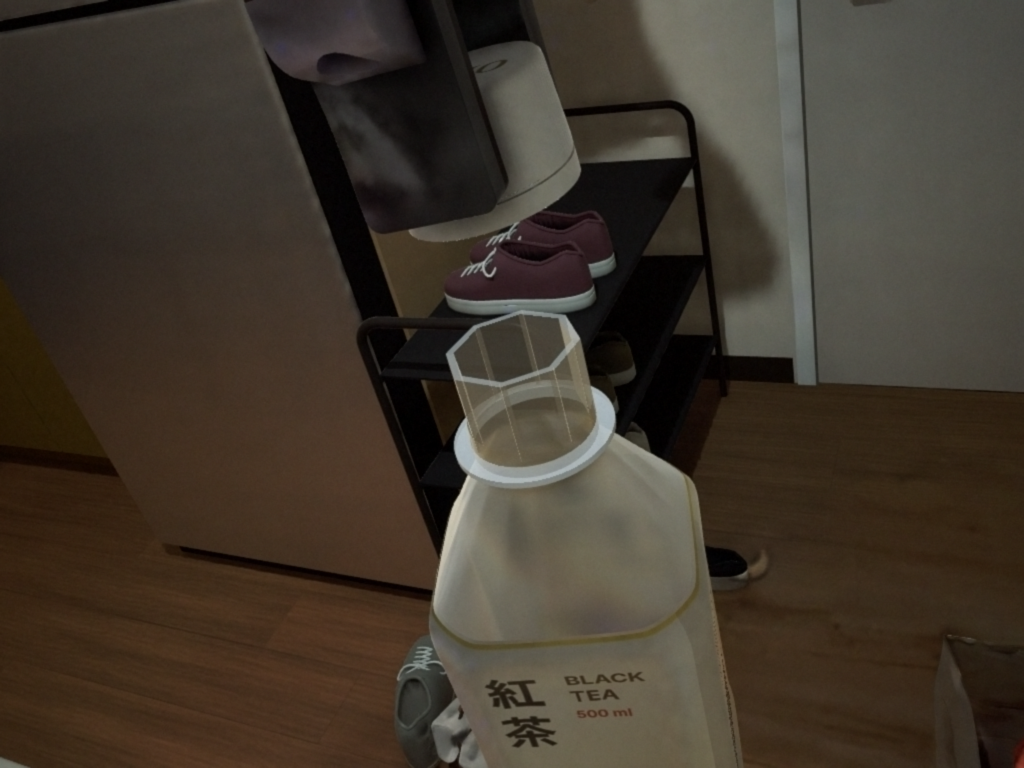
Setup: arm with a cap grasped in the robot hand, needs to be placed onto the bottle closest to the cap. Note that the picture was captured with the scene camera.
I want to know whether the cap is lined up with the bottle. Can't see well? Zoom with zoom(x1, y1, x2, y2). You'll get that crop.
zoom(290, 120, 690, 520)
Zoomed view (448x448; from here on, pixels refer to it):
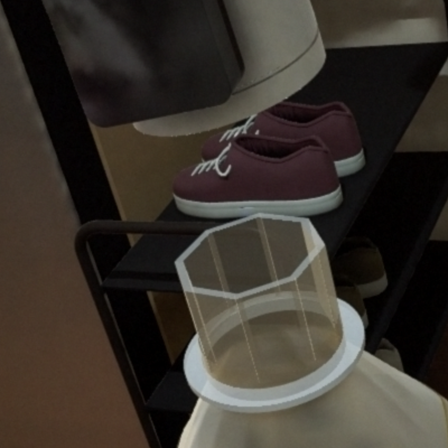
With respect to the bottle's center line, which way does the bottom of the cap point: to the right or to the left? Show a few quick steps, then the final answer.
Bottom at (228, 86)
10 mm back along its center line: (205, 24)
If it were straight, that would be at (212, 23)
The difference has a component of 6.2 px to the left
At about 6.86 px/mm, that's 6.2 / 6.86 = 0.9 mm
Its rear end leans asin(0.9 / 10) = 5° that way, so its bottom points to the right
So: Right
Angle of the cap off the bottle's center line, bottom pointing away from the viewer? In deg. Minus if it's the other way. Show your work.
If it were straight, the cap would be seen about 68° from end-on
It's seen about 70° from end-on
Its rear end leans 70 - 68 = 2° away from the viewer, so its bottom points toward the viewer
So: -2
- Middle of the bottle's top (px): (248, 253)
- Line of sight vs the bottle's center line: 59 deg
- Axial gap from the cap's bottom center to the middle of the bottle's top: 29.1 mm
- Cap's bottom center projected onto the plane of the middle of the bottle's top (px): (269, 246)
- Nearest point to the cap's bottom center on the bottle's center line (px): (205, 93)
